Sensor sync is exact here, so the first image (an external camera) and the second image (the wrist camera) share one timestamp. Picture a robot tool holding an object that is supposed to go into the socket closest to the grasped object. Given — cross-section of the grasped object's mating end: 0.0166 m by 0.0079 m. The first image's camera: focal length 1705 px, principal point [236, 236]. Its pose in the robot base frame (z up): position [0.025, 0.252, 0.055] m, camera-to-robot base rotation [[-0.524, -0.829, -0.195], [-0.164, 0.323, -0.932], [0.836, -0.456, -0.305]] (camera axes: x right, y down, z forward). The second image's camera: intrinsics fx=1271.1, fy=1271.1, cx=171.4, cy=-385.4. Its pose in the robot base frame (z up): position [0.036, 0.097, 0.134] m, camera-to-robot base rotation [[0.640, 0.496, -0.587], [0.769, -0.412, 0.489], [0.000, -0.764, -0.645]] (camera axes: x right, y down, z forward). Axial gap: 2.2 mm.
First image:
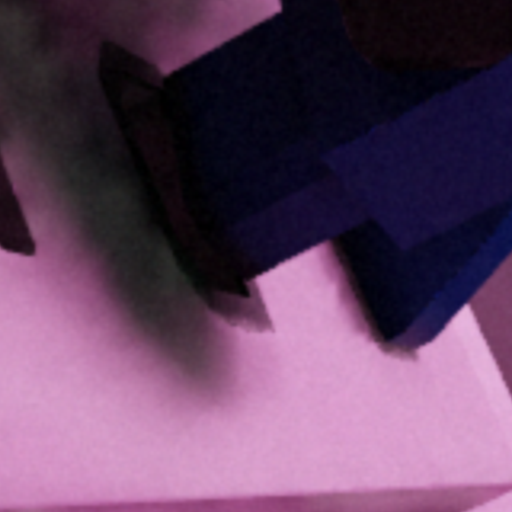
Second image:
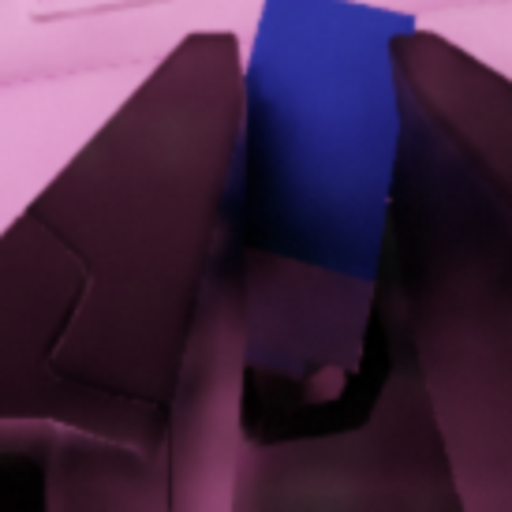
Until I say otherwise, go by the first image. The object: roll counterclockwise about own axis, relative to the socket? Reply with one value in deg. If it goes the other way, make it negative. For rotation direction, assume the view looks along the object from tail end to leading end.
-27
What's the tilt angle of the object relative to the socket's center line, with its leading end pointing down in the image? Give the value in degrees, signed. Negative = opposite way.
-1
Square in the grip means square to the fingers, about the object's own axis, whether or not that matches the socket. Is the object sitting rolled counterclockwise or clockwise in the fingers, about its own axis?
Clockwise
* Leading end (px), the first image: [201, 168]
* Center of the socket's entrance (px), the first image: [179, 181]
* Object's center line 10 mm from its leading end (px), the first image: [321, 104]
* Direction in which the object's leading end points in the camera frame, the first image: [-0.85, 0.44, 0.30]
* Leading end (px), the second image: [299, 275]
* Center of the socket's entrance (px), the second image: [291, 290]
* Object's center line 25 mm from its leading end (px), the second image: [315, 128]
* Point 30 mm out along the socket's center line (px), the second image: [315, 117]
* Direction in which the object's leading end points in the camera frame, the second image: [0.02, 0.77, 0.64]
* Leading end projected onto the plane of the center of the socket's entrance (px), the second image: [297, 286]
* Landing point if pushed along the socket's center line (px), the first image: [176, 182]
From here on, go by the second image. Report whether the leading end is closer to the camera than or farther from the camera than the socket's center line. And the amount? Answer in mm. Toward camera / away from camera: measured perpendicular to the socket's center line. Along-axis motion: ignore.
Farther, 0.5 mm
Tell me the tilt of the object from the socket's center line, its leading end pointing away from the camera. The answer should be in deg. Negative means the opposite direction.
0
